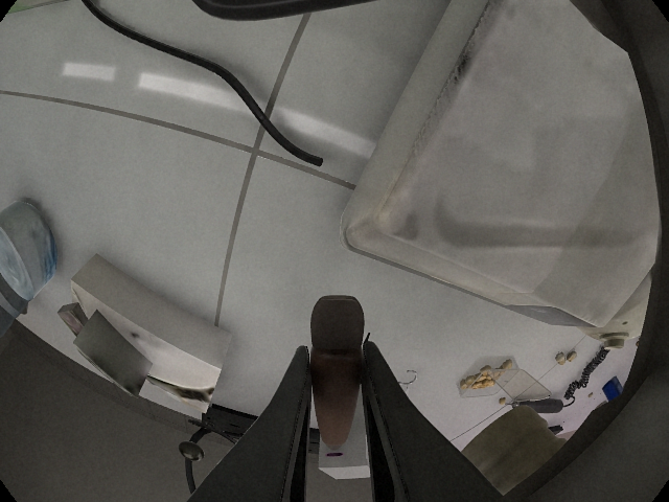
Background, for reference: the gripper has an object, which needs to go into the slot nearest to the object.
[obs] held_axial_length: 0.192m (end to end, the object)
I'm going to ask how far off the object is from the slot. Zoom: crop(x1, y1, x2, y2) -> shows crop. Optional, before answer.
crop(270, 392, 380, 502)
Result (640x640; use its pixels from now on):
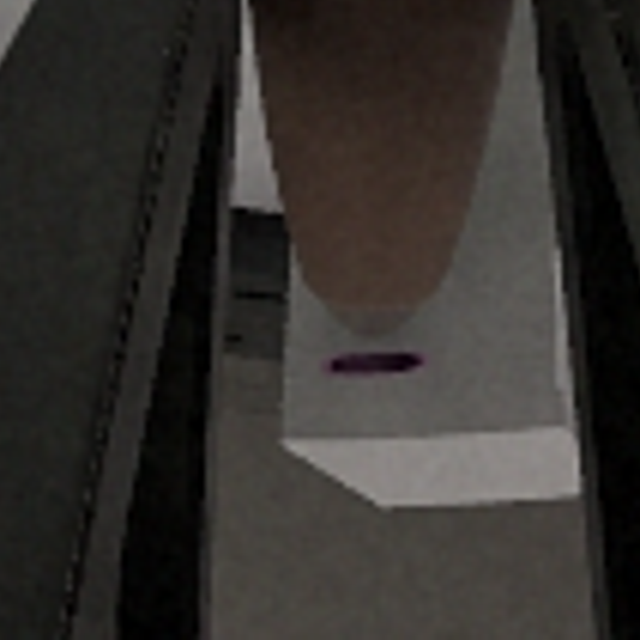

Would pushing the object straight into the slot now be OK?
No. Tilt the object's tail end 17° left and 6° toward the top of the picture, pivoting on its leading end. Shift the object 1.0 mm left and 2.8 mm toward the bottom of the picture. Then guide it straight in.

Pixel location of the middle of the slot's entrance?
(374, 363)

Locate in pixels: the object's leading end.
(371, 336)

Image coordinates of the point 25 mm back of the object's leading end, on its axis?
(372, 302)

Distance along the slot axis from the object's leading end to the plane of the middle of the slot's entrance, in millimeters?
5.1 mm

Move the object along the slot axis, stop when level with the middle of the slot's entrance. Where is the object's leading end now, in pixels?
(381, 345)

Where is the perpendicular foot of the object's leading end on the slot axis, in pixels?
(364, 354)
